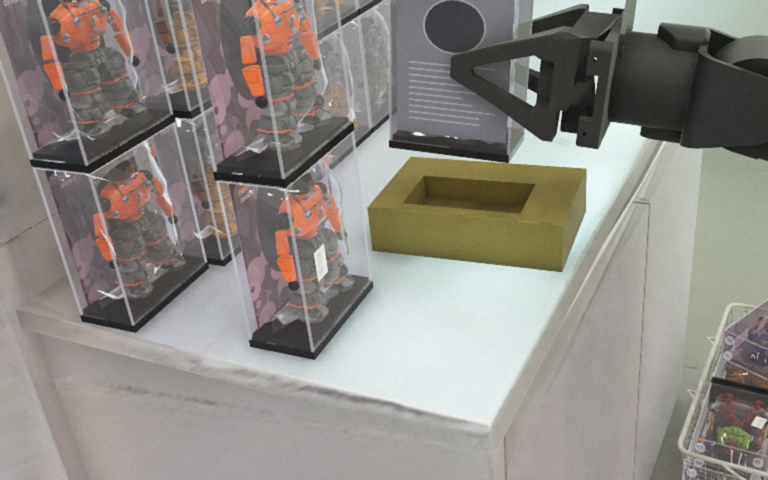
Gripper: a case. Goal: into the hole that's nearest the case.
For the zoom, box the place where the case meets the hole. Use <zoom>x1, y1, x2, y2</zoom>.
<zoom>240, 0, 610, 370</zoom>
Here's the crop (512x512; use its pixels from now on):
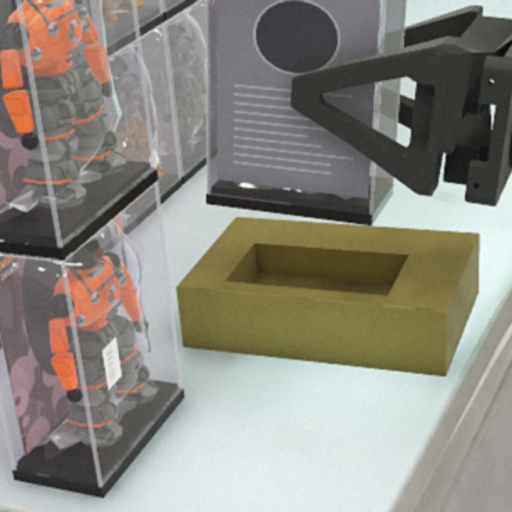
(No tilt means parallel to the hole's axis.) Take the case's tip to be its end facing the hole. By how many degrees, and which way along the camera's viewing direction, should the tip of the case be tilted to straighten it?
2° away from the camera
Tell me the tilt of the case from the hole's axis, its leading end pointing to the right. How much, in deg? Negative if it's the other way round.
-5
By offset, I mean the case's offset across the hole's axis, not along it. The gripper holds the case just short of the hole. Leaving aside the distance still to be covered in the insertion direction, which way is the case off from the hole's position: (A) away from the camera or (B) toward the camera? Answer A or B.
A
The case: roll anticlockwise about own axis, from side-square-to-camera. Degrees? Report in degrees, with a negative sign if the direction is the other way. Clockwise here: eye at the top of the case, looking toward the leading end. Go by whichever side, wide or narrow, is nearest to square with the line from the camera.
-16
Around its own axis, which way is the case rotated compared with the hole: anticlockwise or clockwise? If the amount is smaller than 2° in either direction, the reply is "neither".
neither
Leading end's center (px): (300, 199)
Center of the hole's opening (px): (317, 267)
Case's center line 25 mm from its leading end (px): (302, 151)
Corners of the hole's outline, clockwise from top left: (254, 243), (409, 254), (387, 295), (224, 281)
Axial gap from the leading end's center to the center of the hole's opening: 37.1 mm
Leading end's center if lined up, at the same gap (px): (313, 201)
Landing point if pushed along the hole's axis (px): (304, 264)
